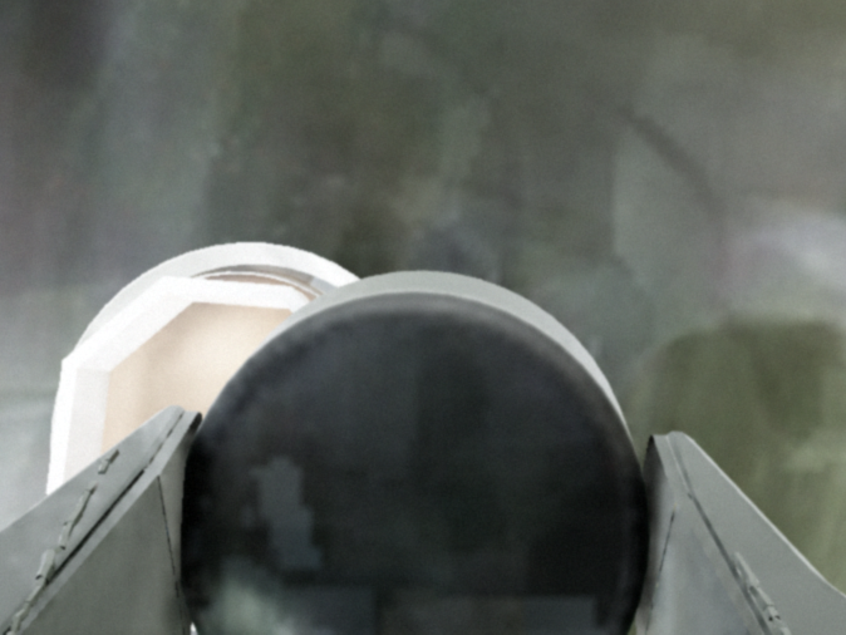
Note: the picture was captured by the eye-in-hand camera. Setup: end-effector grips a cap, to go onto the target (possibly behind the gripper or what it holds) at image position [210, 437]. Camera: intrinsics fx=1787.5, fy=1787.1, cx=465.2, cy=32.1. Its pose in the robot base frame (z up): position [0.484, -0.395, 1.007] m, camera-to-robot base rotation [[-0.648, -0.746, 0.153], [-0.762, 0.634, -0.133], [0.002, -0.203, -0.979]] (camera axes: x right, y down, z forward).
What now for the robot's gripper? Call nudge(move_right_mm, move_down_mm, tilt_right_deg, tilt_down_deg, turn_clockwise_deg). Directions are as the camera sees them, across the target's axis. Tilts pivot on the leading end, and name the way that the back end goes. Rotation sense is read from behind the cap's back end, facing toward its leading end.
nudge(-19.7, -3.8, 1, -9, 0)
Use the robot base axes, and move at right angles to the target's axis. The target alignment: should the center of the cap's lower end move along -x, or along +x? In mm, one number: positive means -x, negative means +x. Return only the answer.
-15.6
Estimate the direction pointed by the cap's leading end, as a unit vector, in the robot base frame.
[0.11, -0.11, -0.99]
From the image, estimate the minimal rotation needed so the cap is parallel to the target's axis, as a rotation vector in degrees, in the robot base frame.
[6, 6, 0]
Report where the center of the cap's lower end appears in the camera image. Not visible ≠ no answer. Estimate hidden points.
(420, 485)
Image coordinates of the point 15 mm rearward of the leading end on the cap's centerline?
(413, 523)
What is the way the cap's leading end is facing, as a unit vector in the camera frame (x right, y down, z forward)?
[0.01, 0.05, 1.00]
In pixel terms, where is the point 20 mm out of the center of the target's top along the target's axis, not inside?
(177, 441)
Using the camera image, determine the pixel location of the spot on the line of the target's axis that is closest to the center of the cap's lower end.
(193, 439)
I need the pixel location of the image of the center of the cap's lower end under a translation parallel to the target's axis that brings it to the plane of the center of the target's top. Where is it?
(423, 479)
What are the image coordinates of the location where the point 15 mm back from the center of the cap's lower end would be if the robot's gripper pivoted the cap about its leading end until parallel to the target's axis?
(416, 493)
